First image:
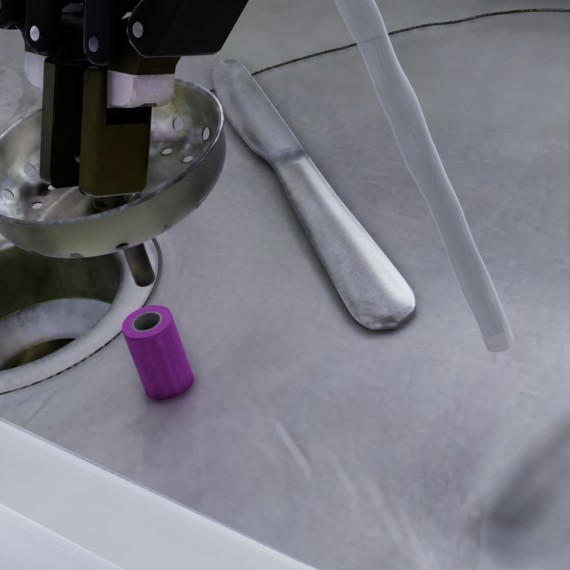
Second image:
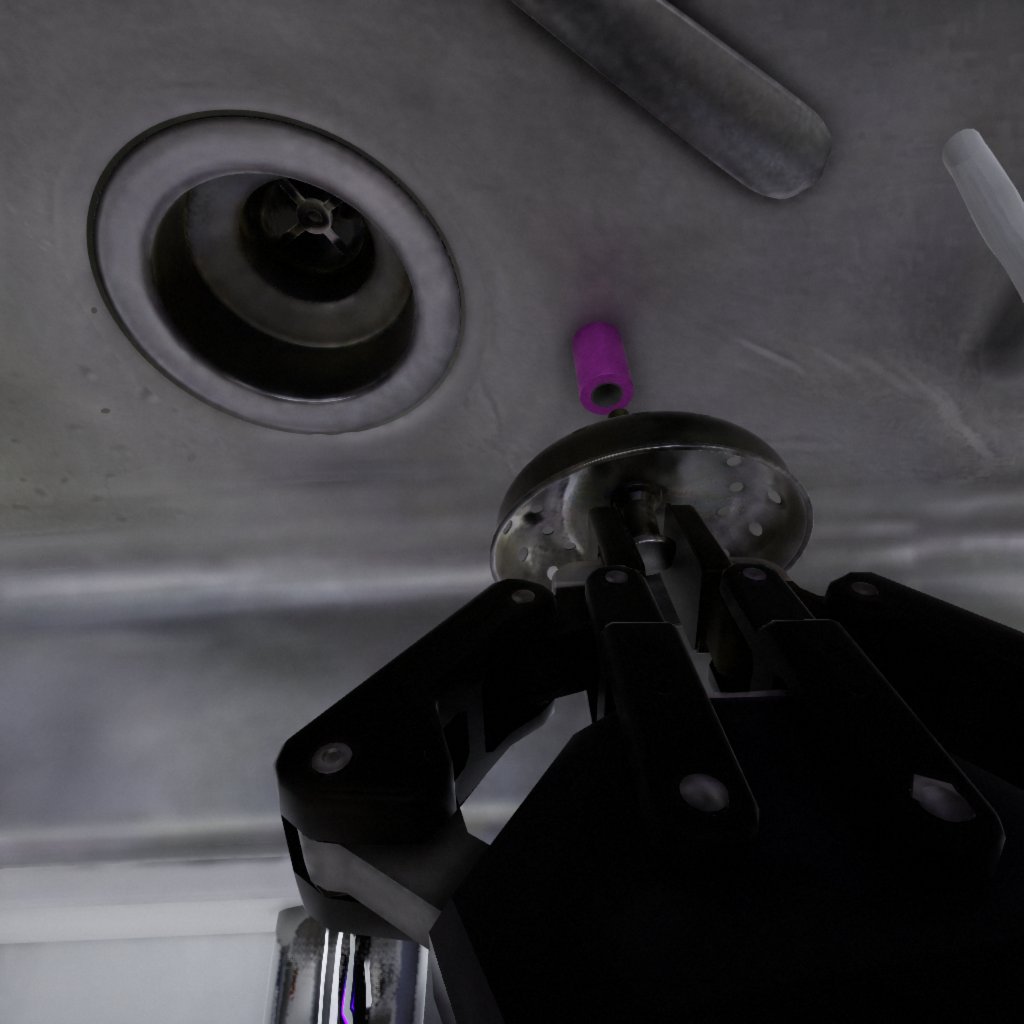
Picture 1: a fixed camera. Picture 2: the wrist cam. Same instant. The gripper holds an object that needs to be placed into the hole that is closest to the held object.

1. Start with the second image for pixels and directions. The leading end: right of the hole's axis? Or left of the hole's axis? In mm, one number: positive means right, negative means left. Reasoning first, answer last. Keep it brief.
Leading end at (618, 414), hole at (606, 395)
Gap along the axis ≈ 13.5 mm
Pushed straight in, it lands at (612, 384)
Its miss has a component of 7.3 px right
Scale that way ≈ 3.23 px/mm
Offset = 7.3 / 3.23 = 2.3 mm
So: 2.3

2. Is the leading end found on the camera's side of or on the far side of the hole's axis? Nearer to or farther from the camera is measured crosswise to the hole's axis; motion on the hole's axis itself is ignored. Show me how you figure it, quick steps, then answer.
The second image: leading end at (618, 414), hole at (606, 395)
The first image: leading end at (146, 282), hole at (146, 321)
Let g be the gap along the axis, d the offset away from the second image's camera, and s the offset to the right in the second image
s ≈ 2.3 mm
In the second image it looks 6.4 mm out along the axis: 0.67 g + 0.74 d - 0.01 s = 6.4
In the first image it looks 11.8 mm out along the axis: 0.82 g - 0.41 d - 0.39 s = 11.8
Solving: g = 13.6 mm, d = -3.7 mm
So: Camera's side

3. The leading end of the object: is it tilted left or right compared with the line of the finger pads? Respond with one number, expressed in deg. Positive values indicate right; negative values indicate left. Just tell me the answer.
-2

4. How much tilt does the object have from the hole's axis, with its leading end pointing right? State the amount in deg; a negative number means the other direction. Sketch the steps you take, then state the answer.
Leading end at (618, 414)
50 mm back along its center line: (646, 551)
If it were straight, that would be at (645, 550)
The difference has a component of 0.3 px right
At about 4.07 px/mm, that's 0.3 / 4.07 = 0.1 mm
Its rear end leans asin(0.1 / 50) = 0° that way
So: 0
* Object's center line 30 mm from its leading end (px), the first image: (118, 205)
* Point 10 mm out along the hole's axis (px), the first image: (137, 297)
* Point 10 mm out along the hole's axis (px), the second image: (610, 416)
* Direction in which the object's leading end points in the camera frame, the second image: [-0.04, -0.78, 0.63]
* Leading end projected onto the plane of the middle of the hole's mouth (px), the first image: (158, 315)
